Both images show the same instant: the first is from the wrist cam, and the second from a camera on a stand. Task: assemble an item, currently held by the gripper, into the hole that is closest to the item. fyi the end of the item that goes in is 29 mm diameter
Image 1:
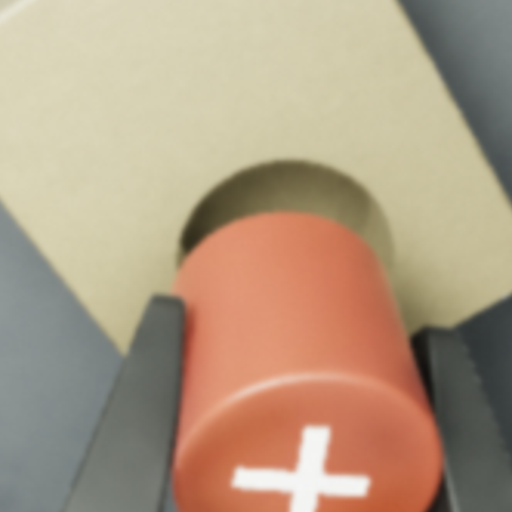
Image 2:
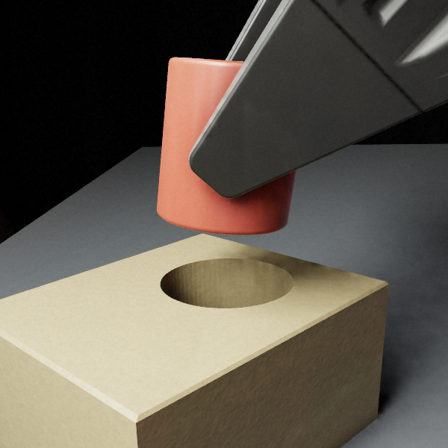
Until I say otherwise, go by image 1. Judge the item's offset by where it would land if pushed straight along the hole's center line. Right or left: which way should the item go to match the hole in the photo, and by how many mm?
Right, 2 mm
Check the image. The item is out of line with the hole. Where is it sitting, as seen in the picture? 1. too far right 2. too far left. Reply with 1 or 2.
2
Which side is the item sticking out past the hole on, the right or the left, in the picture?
left
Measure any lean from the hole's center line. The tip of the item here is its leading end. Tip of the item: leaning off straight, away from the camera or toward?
Toward
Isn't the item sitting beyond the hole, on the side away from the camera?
No
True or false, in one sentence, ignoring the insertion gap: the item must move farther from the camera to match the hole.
True, it must move farther from the camera.
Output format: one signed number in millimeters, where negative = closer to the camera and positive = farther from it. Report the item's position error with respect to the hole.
-2
